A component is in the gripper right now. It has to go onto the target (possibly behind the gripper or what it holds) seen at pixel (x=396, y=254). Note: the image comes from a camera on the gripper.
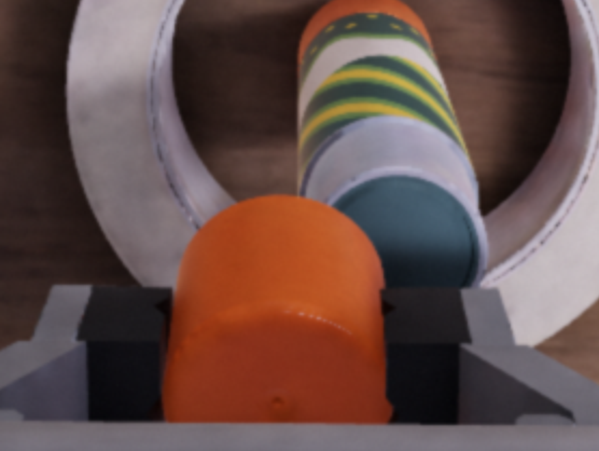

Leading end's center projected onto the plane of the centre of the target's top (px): (281, 261)
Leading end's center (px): (280, 286)
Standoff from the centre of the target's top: 7.7 mm
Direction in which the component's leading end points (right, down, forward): [0.01, -0.31, 0.95]
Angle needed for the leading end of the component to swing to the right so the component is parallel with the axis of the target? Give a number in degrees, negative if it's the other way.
-0.8
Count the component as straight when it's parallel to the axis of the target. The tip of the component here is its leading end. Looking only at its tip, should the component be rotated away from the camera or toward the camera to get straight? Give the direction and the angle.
Away from the camera, 8.3°
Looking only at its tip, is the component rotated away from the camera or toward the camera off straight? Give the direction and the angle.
Toward the camera, 8.3°
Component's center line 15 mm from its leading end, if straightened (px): (279, 340)
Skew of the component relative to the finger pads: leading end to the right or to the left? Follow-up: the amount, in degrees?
0.2 degrees left
